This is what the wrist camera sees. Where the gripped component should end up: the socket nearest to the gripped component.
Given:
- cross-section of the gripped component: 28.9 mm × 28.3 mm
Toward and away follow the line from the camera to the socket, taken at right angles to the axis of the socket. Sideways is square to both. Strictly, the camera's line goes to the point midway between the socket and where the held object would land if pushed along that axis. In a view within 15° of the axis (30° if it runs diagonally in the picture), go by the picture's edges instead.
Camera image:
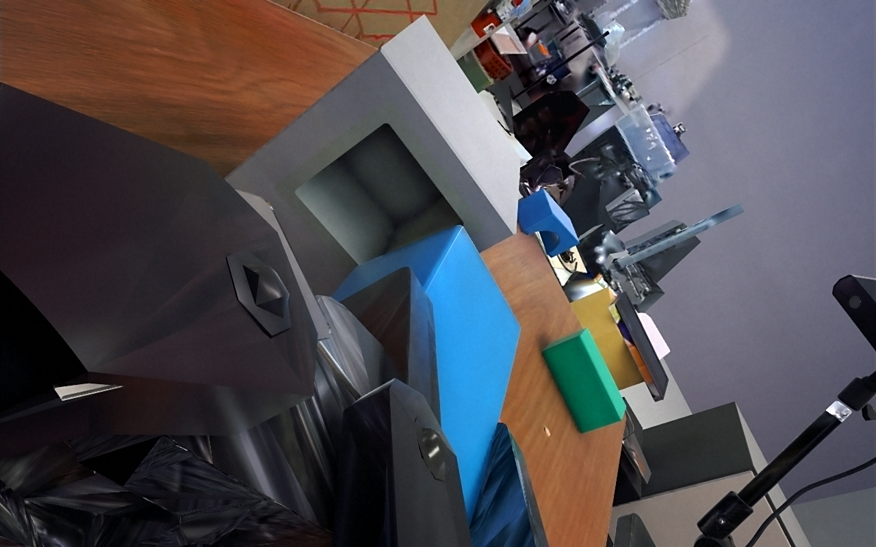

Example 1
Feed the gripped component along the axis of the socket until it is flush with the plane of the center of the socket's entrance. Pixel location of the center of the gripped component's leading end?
(447,260)

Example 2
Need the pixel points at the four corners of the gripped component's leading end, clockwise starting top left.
(354,264), (462,220), (523,328), (418,357)

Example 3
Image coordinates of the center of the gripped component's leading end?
(437,296)

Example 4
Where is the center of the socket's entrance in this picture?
(378,208)

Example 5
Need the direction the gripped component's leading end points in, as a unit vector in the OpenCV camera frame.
[0.28, -0.52, 0.81]

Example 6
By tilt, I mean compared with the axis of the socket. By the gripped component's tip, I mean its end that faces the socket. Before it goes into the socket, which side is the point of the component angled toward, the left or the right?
It's angled toward the right.

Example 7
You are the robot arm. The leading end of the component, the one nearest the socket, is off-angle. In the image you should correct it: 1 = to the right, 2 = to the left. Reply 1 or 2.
2

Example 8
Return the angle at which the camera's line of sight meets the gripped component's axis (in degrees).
38.3

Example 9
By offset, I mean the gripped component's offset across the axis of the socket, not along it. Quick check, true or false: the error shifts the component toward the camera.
False

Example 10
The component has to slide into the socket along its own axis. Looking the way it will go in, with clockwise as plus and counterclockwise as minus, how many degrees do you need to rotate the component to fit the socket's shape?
-5.8°

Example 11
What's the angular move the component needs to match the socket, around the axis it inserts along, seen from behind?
5.8 degrees counterclockwise

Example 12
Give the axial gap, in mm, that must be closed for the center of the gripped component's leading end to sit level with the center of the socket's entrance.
15.4 mm

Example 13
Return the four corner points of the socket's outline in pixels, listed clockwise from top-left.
(292,191), (386,121), (465,224), (371,279)

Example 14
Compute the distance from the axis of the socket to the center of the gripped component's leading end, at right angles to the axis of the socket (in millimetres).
21.0
